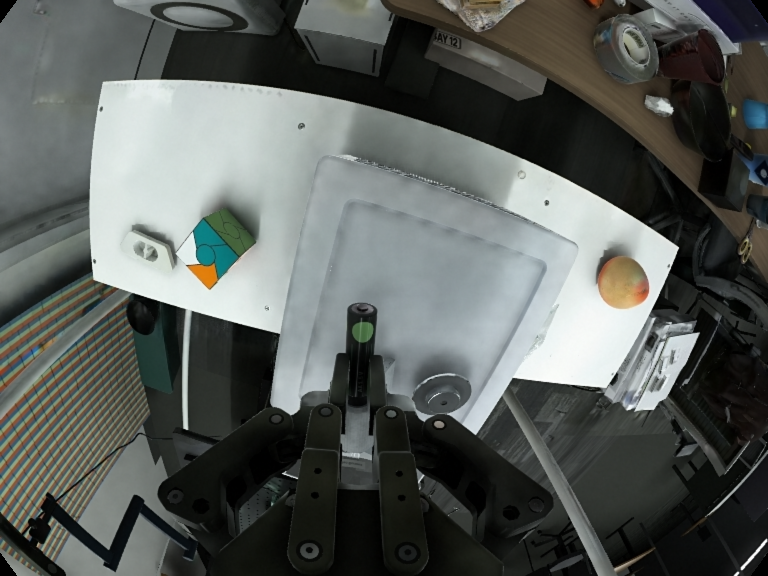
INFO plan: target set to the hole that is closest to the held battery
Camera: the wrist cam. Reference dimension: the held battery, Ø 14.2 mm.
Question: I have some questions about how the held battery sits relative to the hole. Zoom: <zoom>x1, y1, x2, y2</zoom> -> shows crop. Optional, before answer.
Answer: <zoom>270, 270, 450, 450</zoom>
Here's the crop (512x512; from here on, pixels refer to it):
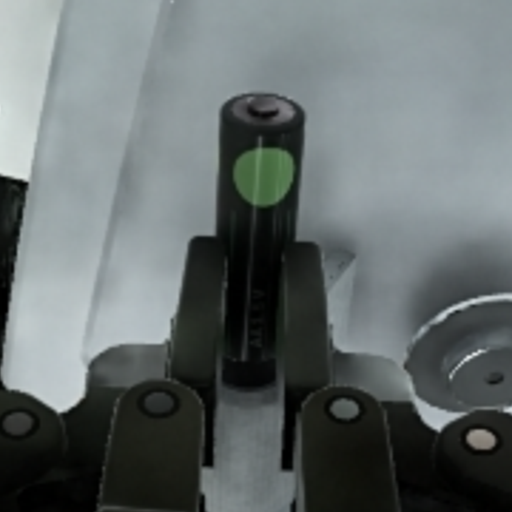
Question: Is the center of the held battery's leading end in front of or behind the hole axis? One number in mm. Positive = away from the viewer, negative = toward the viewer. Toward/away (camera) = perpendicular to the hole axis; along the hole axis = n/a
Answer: -8
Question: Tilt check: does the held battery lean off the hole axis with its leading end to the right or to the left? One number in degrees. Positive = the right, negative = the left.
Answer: 0
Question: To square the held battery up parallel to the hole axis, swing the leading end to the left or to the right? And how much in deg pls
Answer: 0°
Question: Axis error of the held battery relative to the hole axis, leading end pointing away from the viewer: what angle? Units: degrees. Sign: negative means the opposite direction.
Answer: 0
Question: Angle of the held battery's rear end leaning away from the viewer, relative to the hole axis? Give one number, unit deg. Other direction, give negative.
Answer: 0
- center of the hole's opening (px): (246, 362)
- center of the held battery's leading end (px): (249, 339)
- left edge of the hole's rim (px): (209, 359)
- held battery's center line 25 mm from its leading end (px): (255, 233)
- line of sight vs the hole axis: 47°
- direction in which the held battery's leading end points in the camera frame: [-0.09, 0.91, 0.40]
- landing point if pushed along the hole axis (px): (246, 389)
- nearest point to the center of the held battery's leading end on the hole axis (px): (249, 312)
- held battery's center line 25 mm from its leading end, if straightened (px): (256, 233)
